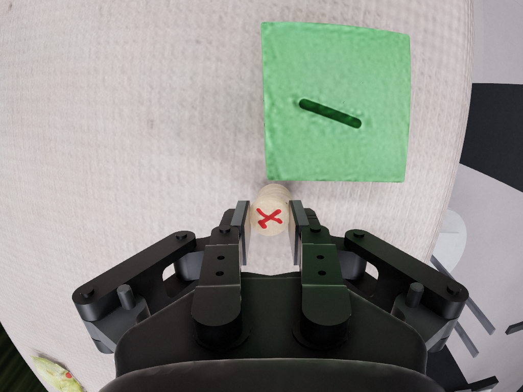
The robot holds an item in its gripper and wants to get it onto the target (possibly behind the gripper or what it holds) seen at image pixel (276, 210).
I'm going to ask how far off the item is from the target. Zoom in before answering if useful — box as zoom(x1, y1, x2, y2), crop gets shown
zoom(220, 150, 320, 250)
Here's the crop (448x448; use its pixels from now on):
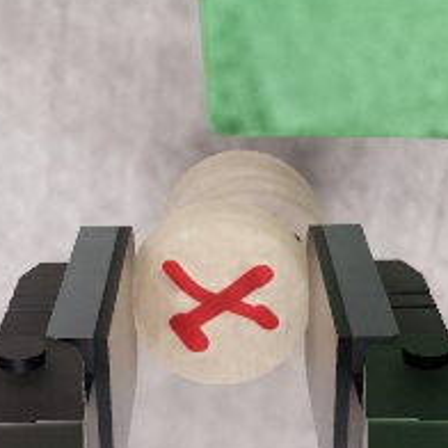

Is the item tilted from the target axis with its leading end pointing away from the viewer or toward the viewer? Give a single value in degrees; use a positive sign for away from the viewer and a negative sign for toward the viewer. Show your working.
If it were straight, the item would be seen about 23° from end-on
It's seen about 23° from end-on
Its rear end leans 23 - 23 = 0°
Answer: 0

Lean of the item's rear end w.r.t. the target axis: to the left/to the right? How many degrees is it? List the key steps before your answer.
Leading end at (220, 278)
10 mm back along its center line: (221, 307)
If it were straight, that would be at (221, 308)
The difference has a component of 0.1 px to the left
At about 7.71 px/mm, that's 0.1 / 7.71 = 0.0 mm
Its rear end leans asin(0.0 / 10) = 0° that way
Answer: 0 degrees

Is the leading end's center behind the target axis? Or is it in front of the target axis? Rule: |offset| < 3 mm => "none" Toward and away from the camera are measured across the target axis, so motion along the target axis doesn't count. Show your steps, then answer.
Leading end at (220, 278), target at (252, 272)
Gap along the axis ≈ 5.9 mm
Pushed straight on, it lands at (220, 261)
Its miss has a component of 12.3 px toward the viewer
Scale that way ≈ 6.49 px/mm
Offset = 12.3 / 6.49 = 1.9 mm
Answer: none

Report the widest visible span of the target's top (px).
164

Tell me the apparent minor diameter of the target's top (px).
149

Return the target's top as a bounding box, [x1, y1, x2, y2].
[171, 194, 334, 346]

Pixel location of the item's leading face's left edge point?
(135, 281)

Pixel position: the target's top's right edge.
(335, 268)

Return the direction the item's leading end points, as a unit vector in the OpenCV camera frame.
[0.02, -0.33, 0.94]
